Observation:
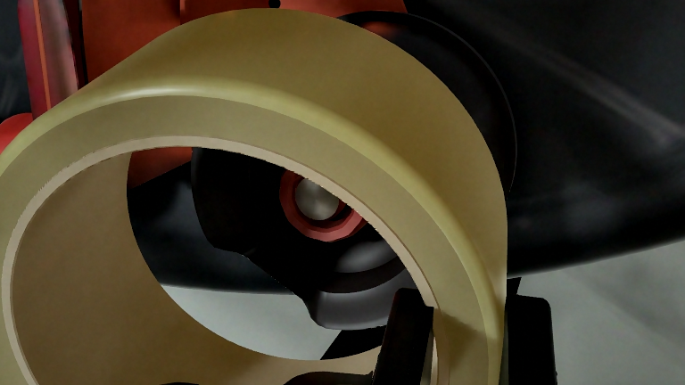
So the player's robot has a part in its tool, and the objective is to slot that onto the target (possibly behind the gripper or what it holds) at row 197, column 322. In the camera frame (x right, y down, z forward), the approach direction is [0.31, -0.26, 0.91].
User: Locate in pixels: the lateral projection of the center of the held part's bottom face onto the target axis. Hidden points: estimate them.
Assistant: (303, 212)
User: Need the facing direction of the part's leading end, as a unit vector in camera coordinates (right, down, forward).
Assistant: [0.19, -0.43, 0.88]
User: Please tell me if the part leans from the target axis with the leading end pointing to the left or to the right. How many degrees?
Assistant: 7° left
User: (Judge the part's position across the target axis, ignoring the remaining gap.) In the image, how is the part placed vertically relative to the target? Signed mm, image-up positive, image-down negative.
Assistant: -2.6 mm
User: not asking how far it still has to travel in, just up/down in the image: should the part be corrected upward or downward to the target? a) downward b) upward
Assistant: b
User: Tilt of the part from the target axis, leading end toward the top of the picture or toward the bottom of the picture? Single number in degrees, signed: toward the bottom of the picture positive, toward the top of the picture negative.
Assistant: -10
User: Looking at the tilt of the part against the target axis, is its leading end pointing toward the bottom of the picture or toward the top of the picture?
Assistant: up
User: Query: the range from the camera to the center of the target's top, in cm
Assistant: 19.5 cm
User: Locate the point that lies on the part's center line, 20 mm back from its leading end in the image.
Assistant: (262, 266)
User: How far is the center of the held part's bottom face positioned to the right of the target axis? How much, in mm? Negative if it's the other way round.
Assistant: -4.2
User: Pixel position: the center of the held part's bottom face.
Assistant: (286, 222)
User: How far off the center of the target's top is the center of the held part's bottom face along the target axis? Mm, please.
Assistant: 12.5 mm
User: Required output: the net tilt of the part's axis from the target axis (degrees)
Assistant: 12
